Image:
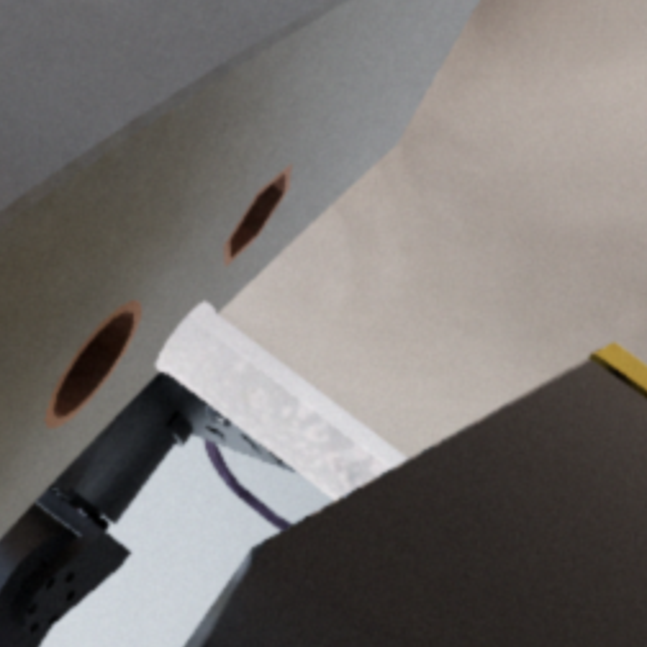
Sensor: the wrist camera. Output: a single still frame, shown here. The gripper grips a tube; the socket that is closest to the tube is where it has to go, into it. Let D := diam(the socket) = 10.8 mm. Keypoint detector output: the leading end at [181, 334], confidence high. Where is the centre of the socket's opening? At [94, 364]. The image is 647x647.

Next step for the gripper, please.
Move the tube 7 mm toward the bottom of the picture and 4 mm nearer to the camera. Then push it straight in.
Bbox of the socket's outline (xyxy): [54, 311, 133, 417]
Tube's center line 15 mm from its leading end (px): [316, 437]
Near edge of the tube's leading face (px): [176, 328]
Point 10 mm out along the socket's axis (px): [187, 432]
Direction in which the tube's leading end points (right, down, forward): [-0.79, -0.61, -0.07]
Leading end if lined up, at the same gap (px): [129, 390]
